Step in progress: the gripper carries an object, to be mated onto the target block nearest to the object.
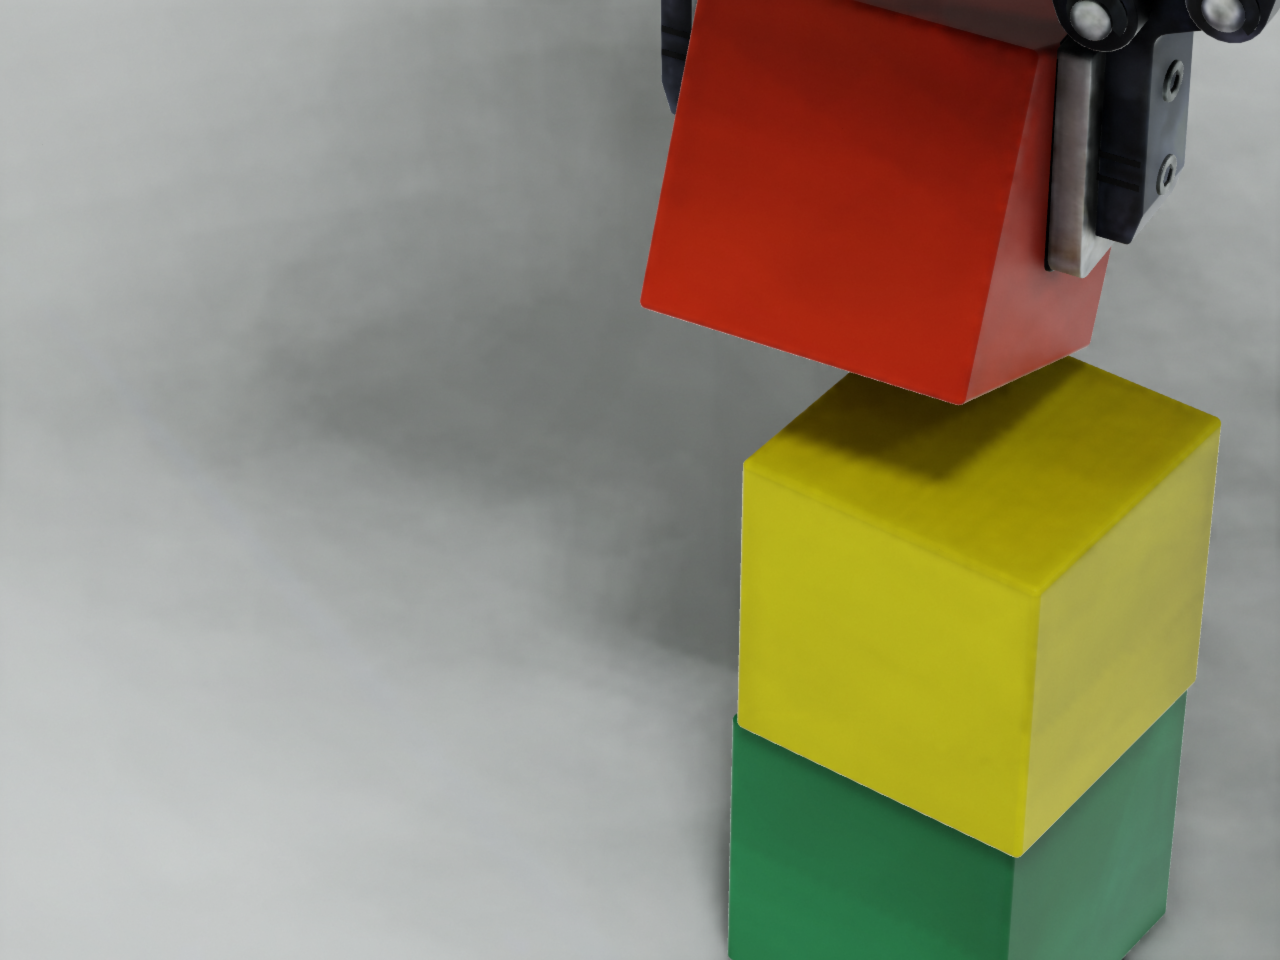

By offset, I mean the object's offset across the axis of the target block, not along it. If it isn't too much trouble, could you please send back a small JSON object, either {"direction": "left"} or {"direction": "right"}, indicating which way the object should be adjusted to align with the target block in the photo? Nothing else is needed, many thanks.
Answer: {"direction": "right"}
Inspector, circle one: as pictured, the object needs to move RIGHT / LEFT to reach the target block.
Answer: Right
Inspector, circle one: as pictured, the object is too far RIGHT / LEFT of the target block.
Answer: Left
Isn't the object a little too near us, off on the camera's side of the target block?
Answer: No
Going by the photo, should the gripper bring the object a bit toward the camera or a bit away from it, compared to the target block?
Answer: A bit toward the camera, 4.7 mm.
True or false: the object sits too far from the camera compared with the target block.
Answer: True
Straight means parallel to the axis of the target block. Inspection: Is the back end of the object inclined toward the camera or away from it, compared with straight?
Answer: The back end is inclined 21° away from the camera.
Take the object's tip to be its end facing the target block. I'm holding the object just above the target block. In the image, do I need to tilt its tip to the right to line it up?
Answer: Yes
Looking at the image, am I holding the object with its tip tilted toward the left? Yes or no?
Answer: Yes
